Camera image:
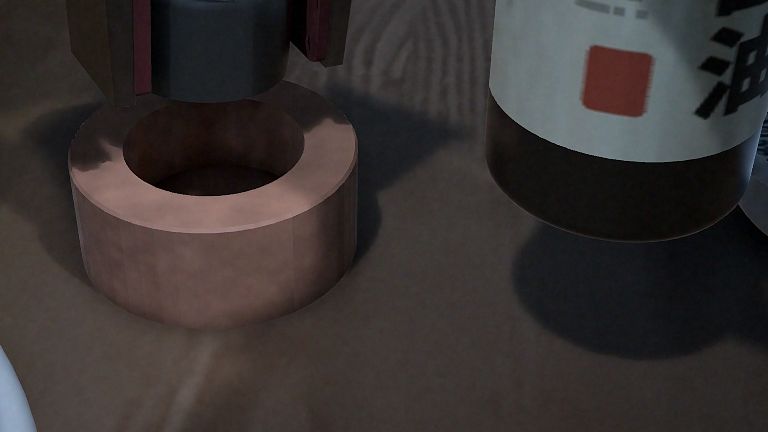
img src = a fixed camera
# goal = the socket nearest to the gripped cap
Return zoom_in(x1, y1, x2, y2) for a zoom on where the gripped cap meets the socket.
zoom_in(30, 0, 420, 390)
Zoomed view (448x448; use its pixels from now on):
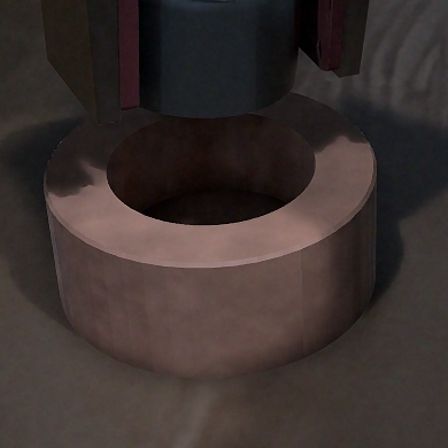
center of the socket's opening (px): (211, 164)
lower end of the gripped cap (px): (198, 67)
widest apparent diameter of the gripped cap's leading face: 198 px
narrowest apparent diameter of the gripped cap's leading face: 95 px
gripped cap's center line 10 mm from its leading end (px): (199, 10)
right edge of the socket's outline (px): (315, 158)
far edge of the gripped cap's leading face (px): (195, 22)
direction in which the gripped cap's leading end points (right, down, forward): [-0.10, 0.81, 0.57]
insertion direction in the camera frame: [-0.02, 0.80, 0.60]
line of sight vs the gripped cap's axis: 61°
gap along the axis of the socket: 15.8 mm
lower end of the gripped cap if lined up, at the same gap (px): (205, 80)
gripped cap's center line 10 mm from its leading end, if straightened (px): (194, 10)
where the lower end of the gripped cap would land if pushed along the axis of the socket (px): (204, 151)
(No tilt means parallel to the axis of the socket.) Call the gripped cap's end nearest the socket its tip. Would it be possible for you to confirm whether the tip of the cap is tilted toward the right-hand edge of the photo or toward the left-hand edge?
It is tilted toward the left-hand edge.
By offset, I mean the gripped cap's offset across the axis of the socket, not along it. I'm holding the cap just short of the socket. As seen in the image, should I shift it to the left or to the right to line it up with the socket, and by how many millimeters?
To the right, 1.0 mm
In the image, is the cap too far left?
Yes
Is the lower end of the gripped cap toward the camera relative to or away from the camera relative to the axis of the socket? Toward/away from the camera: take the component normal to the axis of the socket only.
away
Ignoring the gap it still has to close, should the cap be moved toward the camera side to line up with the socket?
Yes
